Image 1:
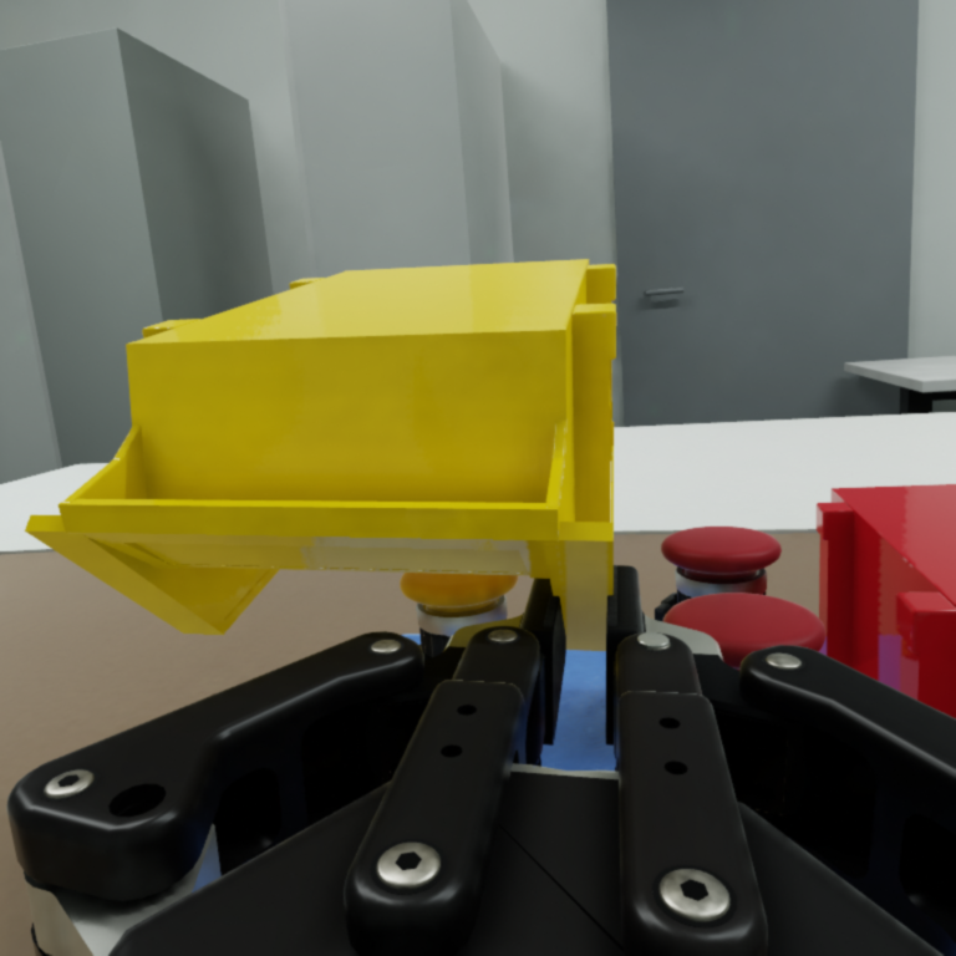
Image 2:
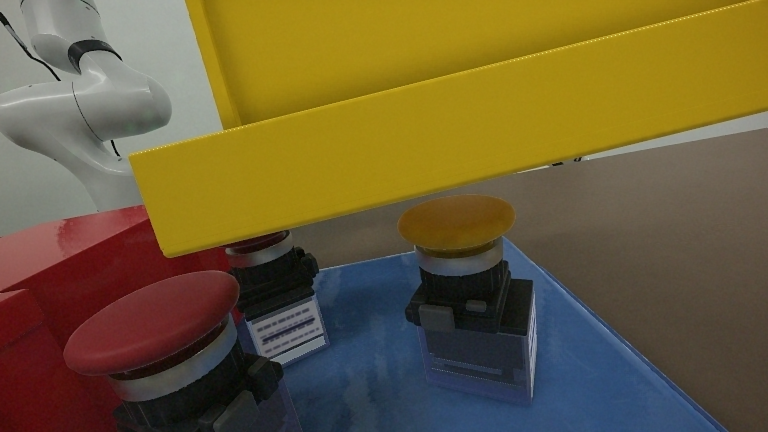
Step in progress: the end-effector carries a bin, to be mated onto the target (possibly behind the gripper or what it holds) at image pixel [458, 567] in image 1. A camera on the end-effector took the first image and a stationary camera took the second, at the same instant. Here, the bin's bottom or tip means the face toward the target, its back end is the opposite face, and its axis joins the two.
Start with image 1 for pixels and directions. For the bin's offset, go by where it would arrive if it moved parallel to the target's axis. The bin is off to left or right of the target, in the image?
Left
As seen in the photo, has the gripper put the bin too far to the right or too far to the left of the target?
It has put it too far to the left.
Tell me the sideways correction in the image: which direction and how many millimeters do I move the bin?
Right, 2.9 mm
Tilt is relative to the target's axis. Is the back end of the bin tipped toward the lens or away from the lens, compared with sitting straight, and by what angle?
Toward the lens, 10°
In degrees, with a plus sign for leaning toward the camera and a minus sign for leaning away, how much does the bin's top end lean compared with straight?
+10°
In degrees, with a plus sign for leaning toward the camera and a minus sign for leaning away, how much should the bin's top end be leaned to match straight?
-10°
